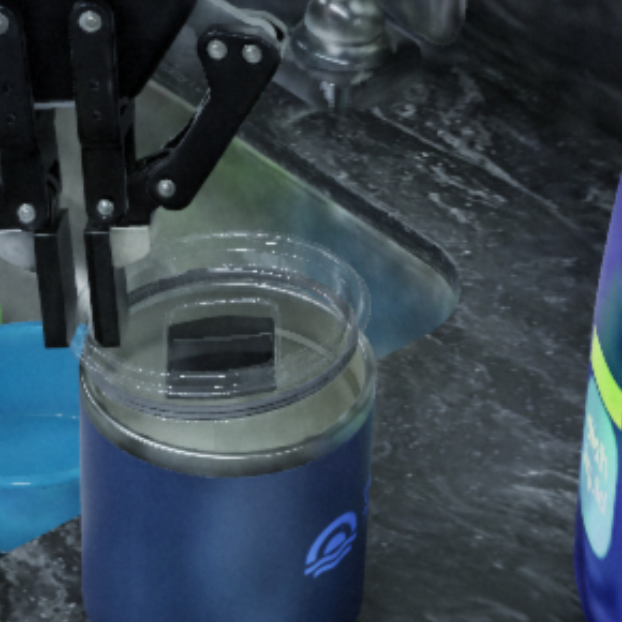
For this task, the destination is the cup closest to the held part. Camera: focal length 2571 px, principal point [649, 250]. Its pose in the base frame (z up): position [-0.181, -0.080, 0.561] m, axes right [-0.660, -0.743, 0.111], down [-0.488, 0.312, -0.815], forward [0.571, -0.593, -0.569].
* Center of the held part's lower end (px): [223, 352]
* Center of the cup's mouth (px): [229, 363]
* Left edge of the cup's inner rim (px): [88, 360]
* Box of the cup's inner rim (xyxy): [89, 282, 366, 450]
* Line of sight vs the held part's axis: 58°
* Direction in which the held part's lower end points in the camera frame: [0.00, 0.86, 0.50]
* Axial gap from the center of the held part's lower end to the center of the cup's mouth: 6.8 mm
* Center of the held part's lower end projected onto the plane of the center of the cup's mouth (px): [223, 370]
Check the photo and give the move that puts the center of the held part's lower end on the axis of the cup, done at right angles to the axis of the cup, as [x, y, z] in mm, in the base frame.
[2.1, -3.5, 0.0]
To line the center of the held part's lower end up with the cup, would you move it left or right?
Right
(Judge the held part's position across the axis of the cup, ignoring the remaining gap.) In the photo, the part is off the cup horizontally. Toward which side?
The left side
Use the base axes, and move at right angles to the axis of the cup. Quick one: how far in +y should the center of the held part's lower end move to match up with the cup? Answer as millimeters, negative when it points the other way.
-3.5
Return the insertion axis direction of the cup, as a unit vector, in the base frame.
[0.00, 0.00, -1.00]
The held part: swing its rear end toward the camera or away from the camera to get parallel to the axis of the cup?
Toward
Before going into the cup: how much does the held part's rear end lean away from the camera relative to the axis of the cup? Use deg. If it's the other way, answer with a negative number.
5
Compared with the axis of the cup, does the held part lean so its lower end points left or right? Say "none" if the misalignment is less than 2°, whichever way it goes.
Right
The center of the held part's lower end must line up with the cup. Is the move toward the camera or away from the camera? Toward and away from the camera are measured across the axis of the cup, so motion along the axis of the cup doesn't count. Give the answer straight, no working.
Away
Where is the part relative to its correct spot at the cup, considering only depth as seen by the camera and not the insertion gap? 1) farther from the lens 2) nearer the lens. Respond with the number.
2
